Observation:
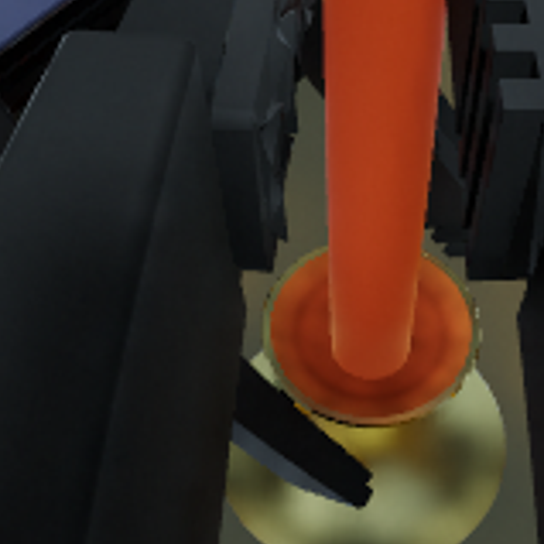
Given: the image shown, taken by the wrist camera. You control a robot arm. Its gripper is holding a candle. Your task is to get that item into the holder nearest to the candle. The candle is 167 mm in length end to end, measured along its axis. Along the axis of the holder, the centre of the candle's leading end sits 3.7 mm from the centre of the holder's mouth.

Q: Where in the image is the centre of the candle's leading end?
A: [370, 348]

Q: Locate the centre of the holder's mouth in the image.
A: [371, 325]

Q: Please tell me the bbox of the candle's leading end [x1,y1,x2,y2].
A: [331, 317, 408, 381]

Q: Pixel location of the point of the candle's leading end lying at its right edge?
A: [409, 351]

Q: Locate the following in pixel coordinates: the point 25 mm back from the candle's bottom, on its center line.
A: [374, 263]

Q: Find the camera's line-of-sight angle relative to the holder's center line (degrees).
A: 24.9

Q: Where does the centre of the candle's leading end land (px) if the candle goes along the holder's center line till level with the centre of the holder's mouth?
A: [369, 357]

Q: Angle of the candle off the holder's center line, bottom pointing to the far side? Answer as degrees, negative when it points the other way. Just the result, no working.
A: -3.5

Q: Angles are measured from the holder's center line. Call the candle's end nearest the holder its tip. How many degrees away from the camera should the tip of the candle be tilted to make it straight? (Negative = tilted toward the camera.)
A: 3.5°

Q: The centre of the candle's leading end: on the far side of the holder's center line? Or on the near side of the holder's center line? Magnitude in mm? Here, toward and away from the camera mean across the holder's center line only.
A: 5.7 mm to the near side

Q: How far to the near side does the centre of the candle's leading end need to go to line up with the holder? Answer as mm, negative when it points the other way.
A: -5.7
